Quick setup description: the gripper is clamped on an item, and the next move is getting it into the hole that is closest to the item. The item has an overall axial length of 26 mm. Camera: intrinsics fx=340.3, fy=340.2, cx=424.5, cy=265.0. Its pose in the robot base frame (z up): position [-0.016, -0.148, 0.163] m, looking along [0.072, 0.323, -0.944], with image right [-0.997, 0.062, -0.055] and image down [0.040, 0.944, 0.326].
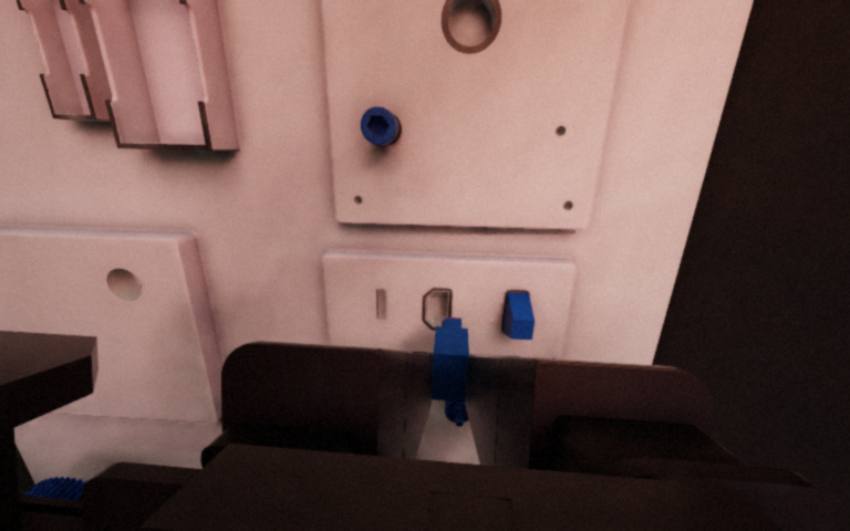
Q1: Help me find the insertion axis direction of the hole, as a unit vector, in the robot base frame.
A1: [0.00, 0.00, -1.00]
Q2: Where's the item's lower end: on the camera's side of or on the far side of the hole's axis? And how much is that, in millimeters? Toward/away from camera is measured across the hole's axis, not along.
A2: Far side, 1 mm
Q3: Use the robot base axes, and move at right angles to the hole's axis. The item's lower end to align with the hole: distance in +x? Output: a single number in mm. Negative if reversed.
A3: 6
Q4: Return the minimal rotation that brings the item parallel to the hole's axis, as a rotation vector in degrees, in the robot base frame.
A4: [5, -2, 0]
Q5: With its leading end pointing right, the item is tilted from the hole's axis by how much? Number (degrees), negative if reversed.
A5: 1.6
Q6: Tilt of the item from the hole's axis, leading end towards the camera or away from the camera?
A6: Towards
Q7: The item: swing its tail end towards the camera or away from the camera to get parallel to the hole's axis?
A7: Towards
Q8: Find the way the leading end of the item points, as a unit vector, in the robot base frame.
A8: [-0.03, -0.09, -1.00]
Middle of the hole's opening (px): (436, 309)
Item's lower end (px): (450, 334)
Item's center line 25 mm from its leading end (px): (449, 376)
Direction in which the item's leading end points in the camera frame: [0.08, -0.41, 0.91]
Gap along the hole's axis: 21 mm
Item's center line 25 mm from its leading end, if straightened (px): (451, 370)
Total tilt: 5.5°
